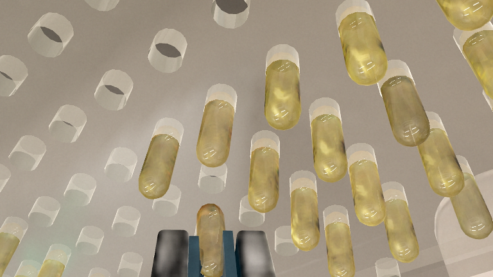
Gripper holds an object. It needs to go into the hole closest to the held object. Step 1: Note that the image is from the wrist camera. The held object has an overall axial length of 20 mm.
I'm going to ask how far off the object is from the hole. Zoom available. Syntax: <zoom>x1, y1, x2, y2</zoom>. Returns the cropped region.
<zoom>140, 117, 300, 277</zoom>
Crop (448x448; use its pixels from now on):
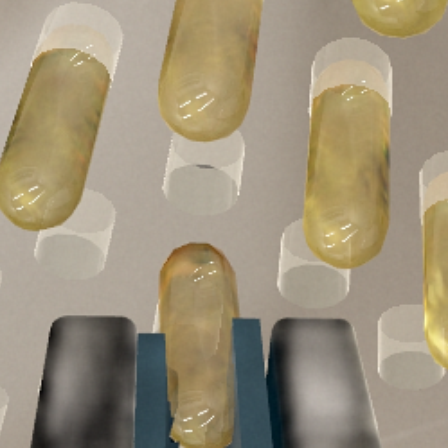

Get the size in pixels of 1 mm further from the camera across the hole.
8.1

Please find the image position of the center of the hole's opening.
(200,190)

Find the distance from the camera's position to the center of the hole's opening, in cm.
10.4 cm

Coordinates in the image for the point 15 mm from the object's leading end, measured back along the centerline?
(204,392)

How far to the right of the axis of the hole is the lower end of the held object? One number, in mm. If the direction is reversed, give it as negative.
0.4

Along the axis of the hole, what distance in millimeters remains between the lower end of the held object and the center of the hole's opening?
5.2 mm

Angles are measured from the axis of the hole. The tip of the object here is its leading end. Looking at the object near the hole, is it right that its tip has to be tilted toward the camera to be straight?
Yes

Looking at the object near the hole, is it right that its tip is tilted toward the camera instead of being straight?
No

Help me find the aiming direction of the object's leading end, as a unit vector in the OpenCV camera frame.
[-0.11, -0.52, 0.85]

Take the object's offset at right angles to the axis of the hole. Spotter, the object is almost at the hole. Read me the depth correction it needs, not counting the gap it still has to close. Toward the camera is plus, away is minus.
+2.0 mm

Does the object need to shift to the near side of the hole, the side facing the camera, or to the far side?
near

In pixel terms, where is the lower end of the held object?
(195,255)

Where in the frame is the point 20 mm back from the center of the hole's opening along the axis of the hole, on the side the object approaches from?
(168,397)

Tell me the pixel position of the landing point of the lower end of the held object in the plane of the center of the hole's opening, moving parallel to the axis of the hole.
(202,207)

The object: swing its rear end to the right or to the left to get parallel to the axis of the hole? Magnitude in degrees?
left, 8.0 deg

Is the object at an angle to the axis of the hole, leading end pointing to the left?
yes

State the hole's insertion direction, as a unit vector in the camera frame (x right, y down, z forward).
[0.06, -0.66, 0.75]
